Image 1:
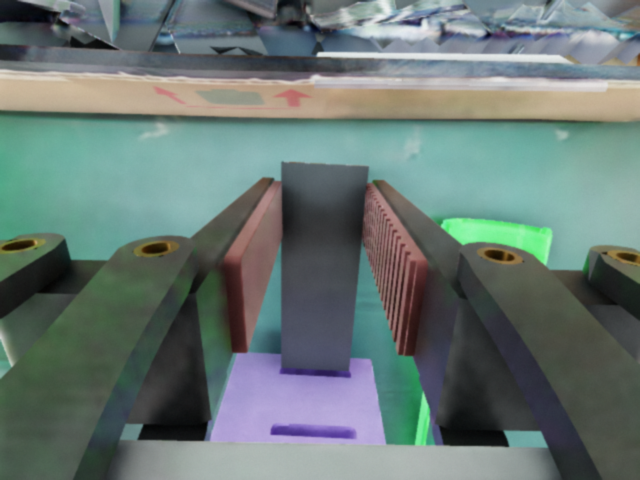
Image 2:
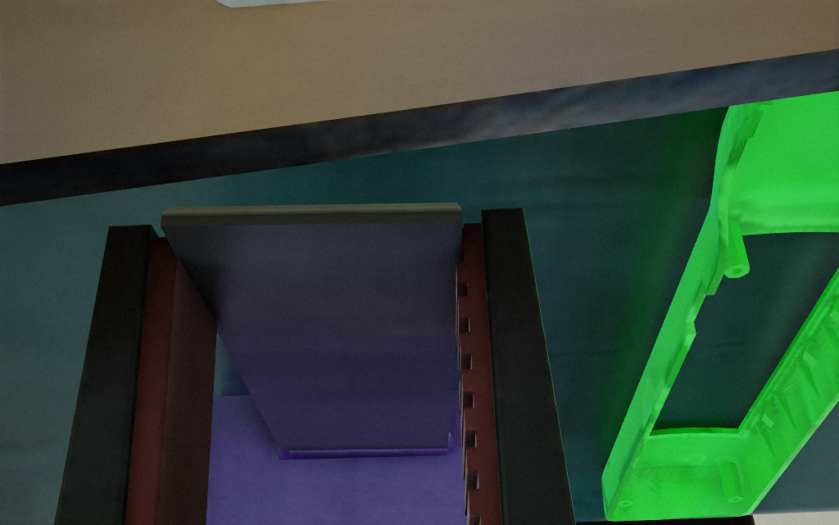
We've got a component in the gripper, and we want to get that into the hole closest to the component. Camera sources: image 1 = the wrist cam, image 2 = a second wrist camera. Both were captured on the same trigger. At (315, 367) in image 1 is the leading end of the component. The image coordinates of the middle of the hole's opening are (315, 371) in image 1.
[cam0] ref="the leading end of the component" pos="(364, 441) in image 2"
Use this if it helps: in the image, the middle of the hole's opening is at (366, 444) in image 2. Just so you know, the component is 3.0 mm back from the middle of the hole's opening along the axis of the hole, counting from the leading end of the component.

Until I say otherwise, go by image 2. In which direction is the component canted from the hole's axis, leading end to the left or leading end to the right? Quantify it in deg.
Right, 1°

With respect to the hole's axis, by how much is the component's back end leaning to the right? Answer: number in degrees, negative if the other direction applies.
-1

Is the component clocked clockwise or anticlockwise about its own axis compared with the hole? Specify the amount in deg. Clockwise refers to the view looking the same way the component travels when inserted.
Clockwise, 1°

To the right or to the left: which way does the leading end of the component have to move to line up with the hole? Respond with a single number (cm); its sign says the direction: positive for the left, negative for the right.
-0.02

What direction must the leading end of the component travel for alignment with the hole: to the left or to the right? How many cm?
Right, 0.02 cm

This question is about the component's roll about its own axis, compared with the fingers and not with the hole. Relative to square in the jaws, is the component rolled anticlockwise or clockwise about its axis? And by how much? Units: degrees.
Clockwise, 1°

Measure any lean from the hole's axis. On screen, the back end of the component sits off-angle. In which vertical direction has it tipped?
Up

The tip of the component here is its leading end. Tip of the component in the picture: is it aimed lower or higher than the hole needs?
lower
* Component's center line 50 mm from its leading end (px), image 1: (319, 270)
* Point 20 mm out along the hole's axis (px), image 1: (318, 337)
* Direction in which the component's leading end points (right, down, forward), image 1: [-0.04, 0.92, 0.38]
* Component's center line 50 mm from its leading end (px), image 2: (344, 351)
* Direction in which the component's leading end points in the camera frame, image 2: [0.01, 0.42, 0.91]
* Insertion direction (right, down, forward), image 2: [-0.01, 0.38, 0.92]
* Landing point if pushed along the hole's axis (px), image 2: (365, 445)
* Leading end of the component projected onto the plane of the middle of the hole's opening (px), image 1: (314, 372)

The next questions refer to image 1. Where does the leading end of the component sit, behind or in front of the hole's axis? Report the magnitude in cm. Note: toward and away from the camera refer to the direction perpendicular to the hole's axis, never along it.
In front, 0.02 cm

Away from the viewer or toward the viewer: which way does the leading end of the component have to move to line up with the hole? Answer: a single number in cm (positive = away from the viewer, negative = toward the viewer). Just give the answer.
+0.02
